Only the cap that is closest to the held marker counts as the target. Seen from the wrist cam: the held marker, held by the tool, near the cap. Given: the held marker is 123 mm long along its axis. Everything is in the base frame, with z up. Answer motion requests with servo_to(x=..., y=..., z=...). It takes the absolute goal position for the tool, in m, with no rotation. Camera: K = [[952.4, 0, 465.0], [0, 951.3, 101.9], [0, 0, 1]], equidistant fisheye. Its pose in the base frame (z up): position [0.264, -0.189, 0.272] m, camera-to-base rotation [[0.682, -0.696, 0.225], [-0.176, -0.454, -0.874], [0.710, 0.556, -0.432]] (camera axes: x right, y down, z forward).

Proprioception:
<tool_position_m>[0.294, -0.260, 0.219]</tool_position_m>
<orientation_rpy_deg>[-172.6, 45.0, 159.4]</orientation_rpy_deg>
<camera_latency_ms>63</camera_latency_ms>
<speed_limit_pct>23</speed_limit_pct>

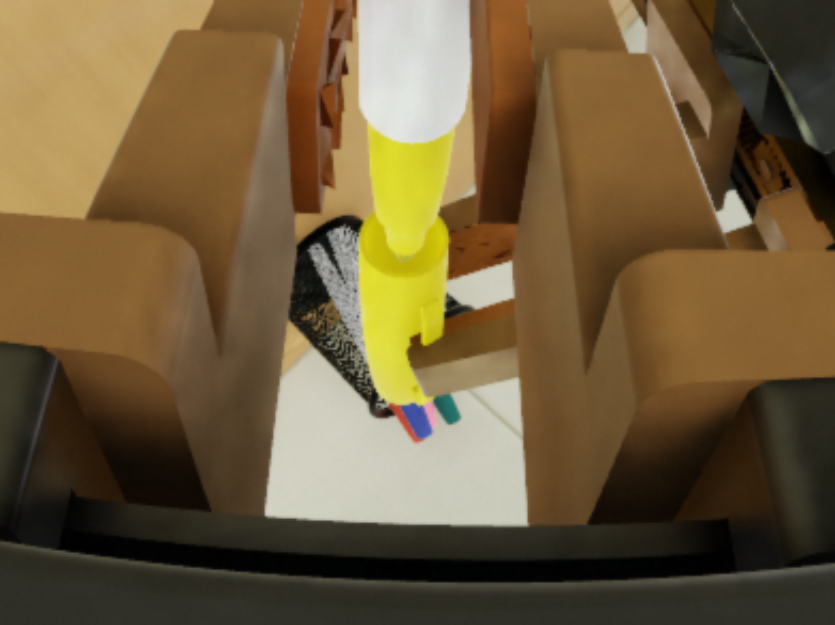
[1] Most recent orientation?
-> [-172.6, 45.0, 159.4]
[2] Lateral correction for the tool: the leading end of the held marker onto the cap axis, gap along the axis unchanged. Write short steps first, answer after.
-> Now at [0.294, -0.260, 0.219]
Move by [0.002, -0.001, -0.003]
x: 0.294 + 0.002 = 0.296
y: -0.260 - 0.001 = -0.261
z: 0.219 - 0.003 = 0.216
So: servo_to(x=0.296, y=-0.261, z=0.216)
